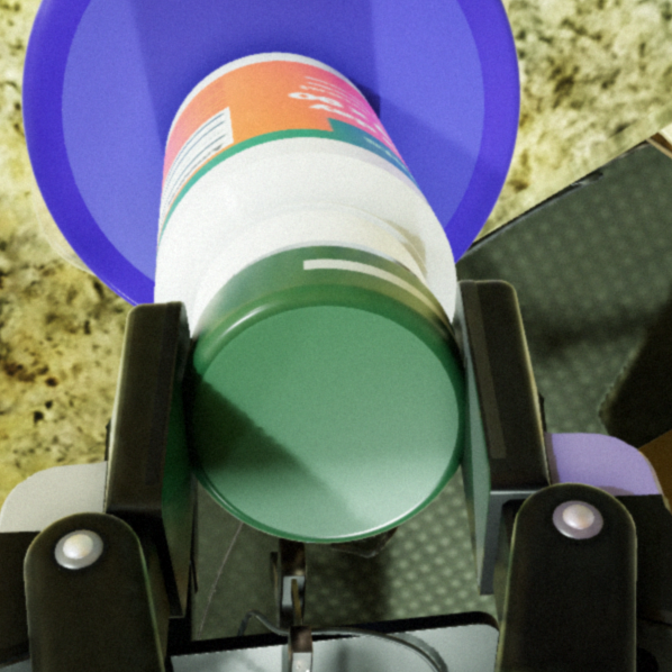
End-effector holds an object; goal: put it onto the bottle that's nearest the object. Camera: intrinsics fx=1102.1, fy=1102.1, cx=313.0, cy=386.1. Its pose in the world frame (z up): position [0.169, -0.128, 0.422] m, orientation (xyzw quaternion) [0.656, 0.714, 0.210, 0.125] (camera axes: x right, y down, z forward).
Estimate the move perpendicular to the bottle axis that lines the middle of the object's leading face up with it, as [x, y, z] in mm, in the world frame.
[1.8, 0.7, 0.0]
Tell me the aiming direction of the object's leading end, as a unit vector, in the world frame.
[-0.01, 0.08, -1.00]
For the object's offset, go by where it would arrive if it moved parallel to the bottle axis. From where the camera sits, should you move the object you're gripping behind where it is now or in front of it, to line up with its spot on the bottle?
Behind
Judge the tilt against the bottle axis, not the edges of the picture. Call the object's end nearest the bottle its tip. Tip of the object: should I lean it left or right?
Left.
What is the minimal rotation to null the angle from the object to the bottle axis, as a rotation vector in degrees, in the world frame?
[-5, -1, 0]
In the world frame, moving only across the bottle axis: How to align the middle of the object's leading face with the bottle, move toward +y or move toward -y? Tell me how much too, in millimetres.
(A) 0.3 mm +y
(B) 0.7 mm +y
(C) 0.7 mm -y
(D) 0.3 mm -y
B
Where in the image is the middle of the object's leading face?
(323, 373)
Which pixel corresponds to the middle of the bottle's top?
(321, 361)
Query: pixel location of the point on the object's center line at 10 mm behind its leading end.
(324, 408)
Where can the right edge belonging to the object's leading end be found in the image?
(458, 347)
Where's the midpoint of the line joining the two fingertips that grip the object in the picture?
(322, 335)
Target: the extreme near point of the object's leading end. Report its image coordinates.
(294, 248)
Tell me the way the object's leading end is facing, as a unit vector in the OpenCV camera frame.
[-0.01, -0.47, 0.88]
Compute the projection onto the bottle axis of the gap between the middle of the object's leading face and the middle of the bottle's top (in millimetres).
7.6
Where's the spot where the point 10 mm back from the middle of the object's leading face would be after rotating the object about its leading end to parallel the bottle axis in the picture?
(331, 407)
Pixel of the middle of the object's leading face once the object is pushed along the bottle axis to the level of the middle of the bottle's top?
(317, 350)
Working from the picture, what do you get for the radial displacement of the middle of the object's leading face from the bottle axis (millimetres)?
1.9
